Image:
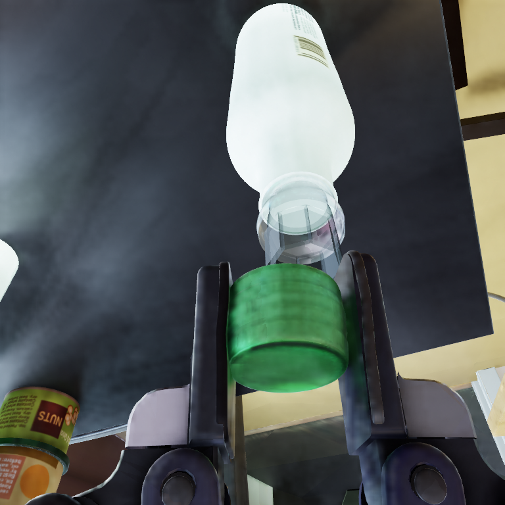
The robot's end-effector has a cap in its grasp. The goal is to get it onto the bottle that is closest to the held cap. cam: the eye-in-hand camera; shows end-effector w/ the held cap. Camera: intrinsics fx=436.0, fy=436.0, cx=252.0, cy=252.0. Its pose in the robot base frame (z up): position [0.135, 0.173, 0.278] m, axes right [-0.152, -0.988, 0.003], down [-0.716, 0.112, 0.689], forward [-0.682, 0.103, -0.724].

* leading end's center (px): (282, 296)
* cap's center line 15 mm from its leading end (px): (286, 358)
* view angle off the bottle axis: 46 degrees
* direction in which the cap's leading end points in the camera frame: [0.00, -0.77, 0.64]
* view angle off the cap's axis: 56 degrees
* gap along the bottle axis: 16.8 mm
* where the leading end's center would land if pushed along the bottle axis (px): (279, 245)
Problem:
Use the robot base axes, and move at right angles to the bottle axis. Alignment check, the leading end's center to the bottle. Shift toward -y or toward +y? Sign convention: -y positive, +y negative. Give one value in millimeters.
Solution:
6.0
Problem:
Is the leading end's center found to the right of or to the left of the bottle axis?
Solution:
left
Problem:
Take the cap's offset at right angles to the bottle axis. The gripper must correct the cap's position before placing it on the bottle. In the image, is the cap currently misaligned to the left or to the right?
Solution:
To the left
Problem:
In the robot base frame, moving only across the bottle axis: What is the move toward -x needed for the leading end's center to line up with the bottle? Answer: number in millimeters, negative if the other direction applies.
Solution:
9.6
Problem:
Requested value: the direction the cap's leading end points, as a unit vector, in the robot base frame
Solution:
[0.11, -0.02, -0.99]
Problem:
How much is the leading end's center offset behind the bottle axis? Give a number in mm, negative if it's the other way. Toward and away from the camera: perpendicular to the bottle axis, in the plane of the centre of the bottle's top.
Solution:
-9.5
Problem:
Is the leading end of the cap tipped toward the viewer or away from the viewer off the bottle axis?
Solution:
toward
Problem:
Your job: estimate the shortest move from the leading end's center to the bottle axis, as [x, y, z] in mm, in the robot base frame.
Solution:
[-9.6, -6.0, 0.0]
